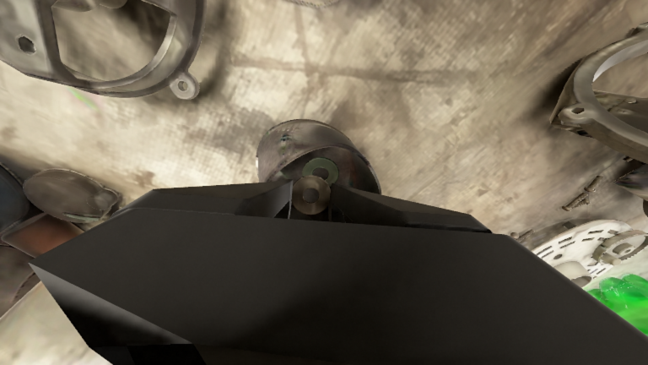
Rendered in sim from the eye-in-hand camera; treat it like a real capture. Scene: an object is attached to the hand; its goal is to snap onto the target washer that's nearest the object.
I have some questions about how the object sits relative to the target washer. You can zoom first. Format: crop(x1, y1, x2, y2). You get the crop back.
crop(250, 130, 360, 240)
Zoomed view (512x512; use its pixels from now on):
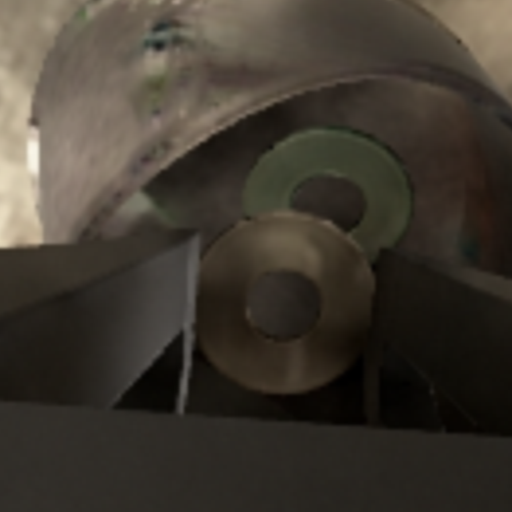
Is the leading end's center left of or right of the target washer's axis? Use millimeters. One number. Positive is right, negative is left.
-7.0
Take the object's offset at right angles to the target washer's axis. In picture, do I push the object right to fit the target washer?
Yes
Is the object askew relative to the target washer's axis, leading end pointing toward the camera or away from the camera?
Away
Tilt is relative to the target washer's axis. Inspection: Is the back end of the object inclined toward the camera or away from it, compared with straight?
The back end is inclined 19.7° toward the camera.
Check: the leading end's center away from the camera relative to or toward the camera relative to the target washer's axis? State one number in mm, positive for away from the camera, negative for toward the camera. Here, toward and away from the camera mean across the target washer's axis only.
-2.8
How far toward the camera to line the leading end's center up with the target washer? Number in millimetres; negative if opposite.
-2.8
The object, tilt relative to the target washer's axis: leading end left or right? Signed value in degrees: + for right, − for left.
-1.4
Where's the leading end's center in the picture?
(283, 301)
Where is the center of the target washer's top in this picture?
(329, 207)
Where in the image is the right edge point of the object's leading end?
(376, 295)
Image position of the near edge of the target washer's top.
(326, 129)
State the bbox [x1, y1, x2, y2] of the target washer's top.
[242, 129, 413, 278]
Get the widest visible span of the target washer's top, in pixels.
172 px
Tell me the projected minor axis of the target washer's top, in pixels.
148 px
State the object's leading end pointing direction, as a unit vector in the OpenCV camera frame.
[-0.08, -0.24, 0.97]
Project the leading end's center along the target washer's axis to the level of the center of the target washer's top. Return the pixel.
(282, 194)
